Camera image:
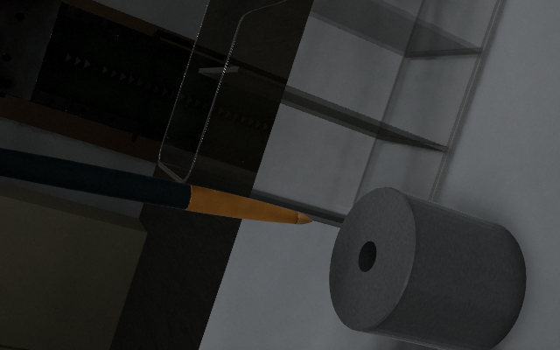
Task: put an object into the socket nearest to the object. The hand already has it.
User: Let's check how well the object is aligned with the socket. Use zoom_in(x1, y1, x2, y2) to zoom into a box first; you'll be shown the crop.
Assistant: zoom_in(240, 150, 410, 320)
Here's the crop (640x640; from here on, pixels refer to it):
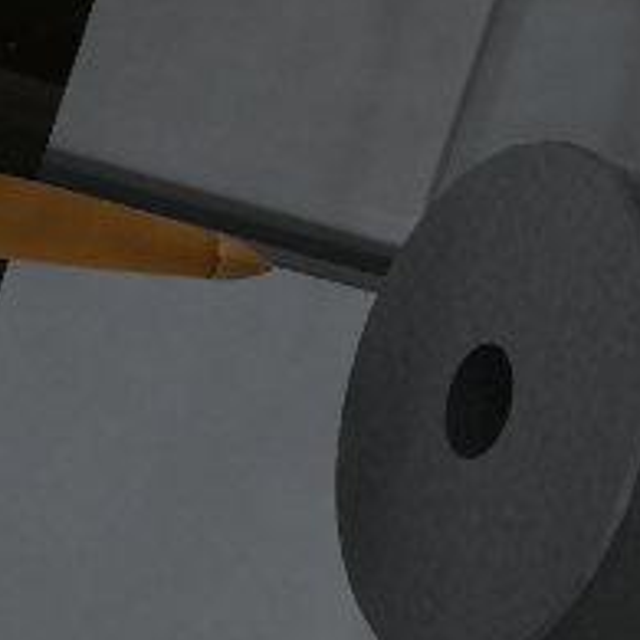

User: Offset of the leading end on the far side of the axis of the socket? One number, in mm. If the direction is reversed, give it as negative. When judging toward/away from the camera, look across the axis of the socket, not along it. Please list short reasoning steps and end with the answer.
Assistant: Leading end at (274, 268), socket at (478, 400)
Gap along the axis ≈ 19.2 mm
Pushed straight in, it lands at (463, 323)
Its miss has a component of 34.8 px to the far side
Scale that way ≈ 6.19 px/mm
Offset = 34.8 / 6.19 = 5.6 mm
=> +5.6

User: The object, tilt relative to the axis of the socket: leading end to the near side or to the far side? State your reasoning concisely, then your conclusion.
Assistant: If it were straight, the object would be seen about 63° from end-on
It's seen about 61° from end-on
Its rear end leans 63 - 61 = 2° to the near side, so its leading end points to the far side
=> far side

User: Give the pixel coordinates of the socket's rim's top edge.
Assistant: (493, 343)

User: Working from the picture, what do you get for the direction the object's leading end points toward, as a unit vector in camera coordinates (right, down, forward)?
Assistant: [0.88, 0.20, 0.43]
